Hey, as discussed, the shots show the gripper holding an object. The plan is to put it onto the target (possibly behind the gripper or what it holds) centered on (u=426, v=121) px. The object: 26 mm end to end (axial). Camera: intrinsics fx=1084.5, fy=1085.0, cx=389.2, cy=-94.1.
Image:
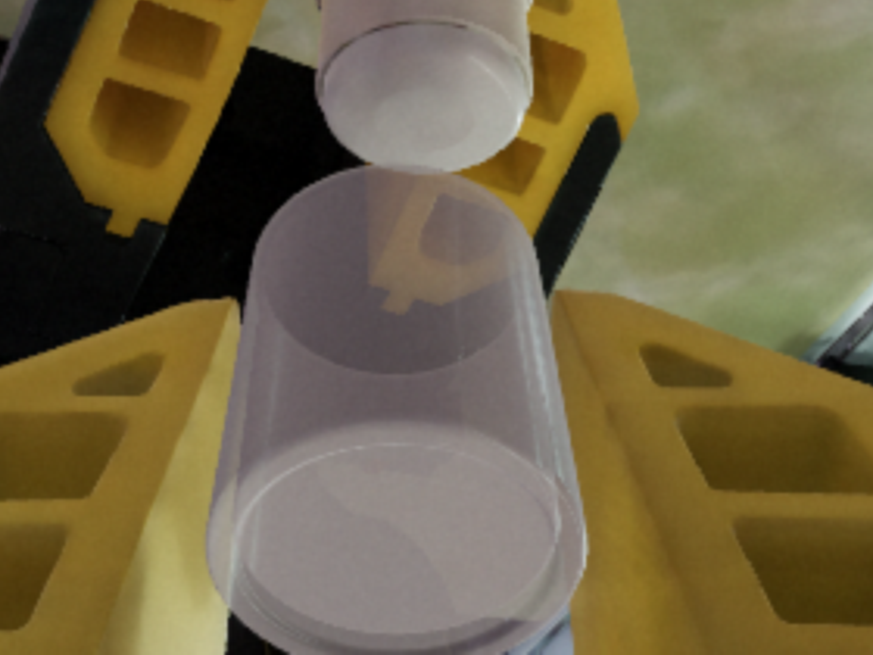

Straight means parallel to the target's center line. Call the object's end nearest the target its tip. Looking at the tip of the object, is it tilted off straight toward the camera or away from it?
Away
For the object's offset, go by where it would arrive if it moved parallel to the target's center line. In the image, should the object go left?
No
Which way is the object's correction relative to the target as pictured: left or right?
Right
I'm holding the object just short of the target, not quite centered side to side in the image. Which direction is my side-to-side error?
Leftward.
